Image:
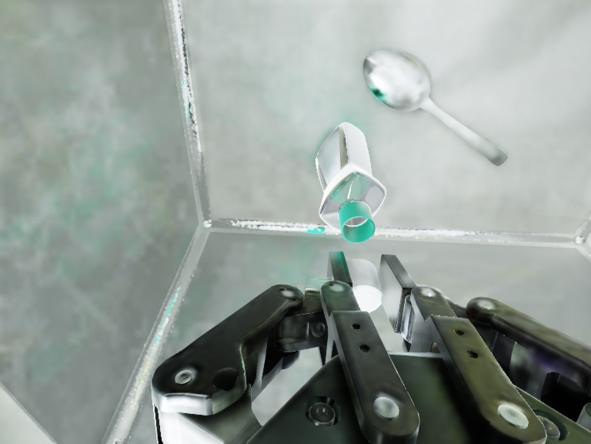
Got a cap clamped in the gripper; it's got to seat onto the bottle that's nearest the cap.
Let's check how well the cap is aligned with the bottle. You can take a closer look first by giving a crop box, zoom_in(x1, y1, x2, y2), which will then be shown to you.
zoom_in(270, 190, 420, 340)
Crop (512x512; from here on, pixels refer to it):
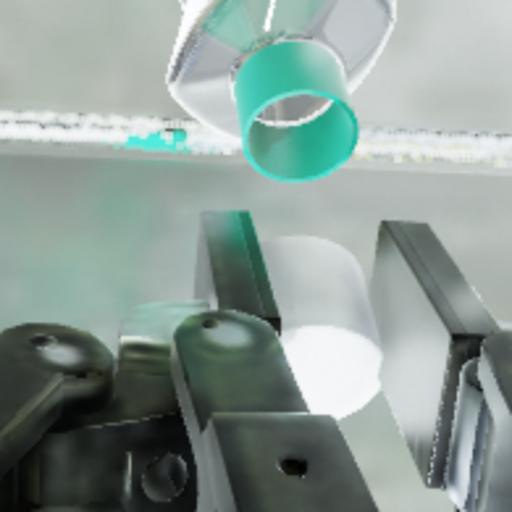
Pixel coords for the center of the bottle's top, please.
(300, 137)
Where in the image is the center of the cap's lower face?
(288, 288)
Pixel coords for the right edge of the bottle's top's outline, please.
(359, 126)
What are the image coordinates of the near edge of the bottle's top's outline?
(291, 91)
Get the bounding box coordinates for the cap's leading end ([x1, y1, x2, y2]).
[215, 234, 363, 337]
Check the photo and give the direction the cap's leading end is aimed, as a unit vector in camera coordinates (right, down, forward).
[-0.01, -0.61, 0.79]
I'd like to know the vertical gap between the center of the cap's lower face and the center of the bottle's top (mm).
27.2
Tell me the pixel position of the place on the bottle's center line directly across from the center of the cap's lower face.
(325, 245)
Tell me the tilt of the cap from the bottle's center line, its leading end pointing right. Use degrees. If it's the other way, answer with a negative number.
-0.8
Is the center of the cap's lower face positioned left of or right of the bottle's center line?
Left
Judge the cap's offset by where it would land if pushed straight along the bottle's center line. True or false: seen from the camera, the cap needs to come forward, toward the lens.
True
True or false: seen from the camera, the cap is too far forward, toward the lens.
False
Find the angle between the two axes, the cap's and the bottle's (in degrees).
2.2
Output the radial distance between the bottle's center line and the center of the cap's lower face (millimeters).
10.3
